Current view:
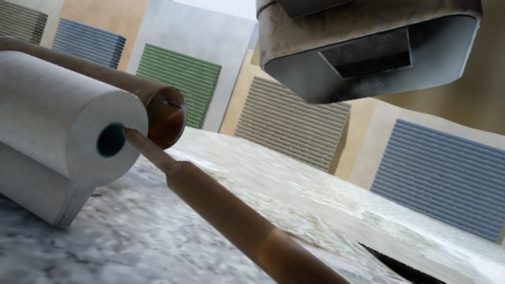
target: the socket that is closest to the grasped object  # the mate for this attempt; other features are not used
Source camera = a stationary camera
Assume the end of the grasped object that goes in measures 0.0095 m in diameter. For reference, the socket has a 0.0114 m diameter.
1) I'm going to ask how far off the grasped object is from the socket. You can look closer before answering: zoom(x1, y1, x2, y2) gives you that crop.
zoom(60, 90, 210, 240)
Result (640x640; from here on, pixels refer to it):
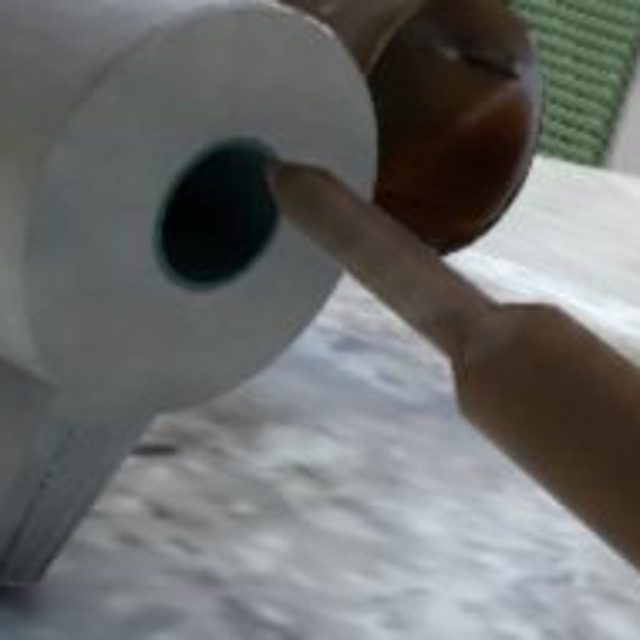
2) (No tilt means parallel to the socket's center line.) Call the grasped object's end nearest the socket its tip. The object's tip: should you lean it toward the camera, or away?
toward
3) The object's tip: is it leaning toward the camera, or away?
away
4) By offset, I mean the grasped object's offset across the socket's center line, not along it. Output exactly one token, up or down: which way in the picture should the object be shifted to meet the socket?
down
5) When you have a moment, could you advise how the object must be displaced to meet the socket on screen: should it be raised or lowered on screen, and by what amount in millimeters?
Lowered, 5.3 mm
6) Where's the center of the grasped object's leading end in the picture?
(259, 156)
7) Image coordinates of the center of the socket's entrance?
(223, 215)
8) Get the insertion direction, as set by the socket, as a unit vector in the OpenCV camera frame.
[-0.88, -0.33, 0.33]
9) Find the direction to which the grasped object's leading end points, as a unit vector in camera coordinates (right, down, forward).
[-0.74, -0.46, 0.49]
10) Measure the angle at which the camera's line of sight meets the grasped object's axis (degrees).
40°
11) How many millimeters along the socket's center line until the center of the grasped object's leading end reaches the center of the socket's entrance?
1.3 mm
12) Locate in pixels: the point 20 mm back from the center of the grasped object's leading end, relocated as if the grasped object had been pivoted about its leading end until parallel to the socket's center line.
(463, 242)
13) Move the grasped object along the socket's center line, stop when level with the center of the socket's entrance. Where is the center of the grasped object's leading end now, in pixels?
(246, 150)
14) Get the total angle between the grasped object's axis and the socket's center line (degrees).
14°
